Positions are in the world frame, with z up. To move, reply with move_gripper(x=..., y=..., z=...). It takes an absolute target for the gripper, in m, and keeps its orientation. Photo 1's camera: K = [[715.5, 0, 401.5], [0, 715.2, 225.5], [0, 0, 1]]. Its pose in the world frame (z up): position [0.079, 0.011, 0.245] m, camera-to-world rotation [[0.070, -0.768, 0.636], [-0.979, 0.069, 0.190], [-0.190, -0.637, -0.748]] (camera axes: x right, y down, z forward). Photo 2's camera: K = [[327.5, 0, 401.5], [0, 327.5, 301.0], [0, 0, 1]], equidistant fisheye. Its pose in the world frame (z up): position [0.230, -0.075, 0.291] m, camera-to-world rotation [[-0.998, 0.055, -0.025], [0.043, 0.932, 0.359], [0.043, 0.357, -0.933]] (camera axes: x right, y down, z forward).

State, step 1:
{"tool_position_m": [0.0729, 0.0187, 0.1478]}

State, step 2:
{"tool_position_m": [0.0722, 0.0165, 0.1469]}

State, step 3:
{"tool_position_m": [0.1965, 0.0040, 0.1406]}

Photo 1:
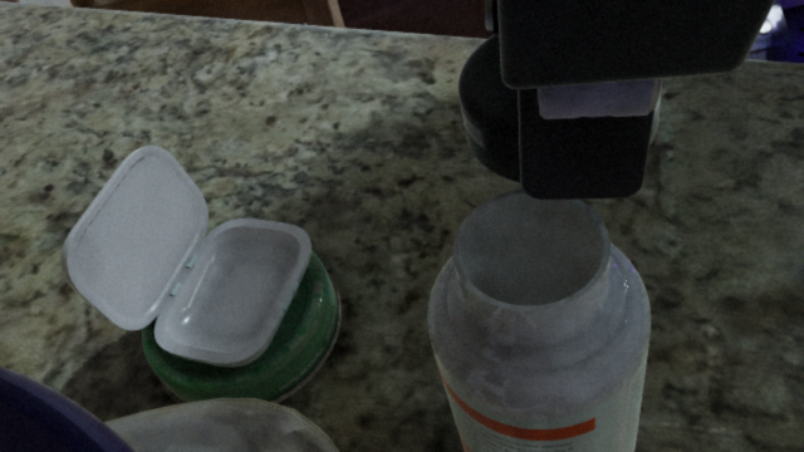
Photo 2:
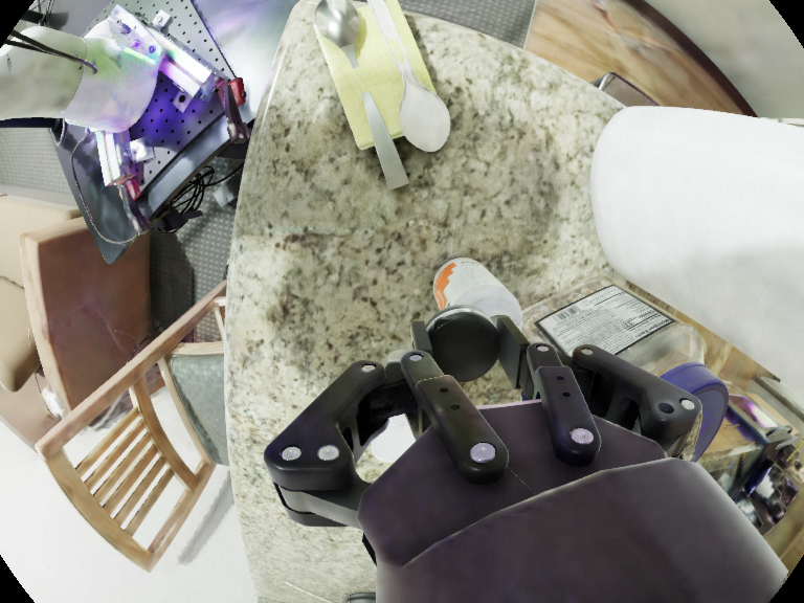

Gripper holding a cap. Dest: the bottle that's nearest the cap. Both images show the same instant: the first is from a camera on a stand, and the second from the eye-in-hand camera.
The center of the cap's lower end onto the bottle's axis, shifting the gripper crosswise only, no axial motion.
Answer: move_gripper(x=0.1711, y=0.0119, z=0.1406)
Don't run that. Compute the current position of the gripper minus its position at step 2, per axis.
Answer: [0.1243, -0.0125, -0.0063]
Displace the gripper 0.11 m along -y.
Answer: move_gripper(x=0.1965, y=-0.1060, z=0.1406)
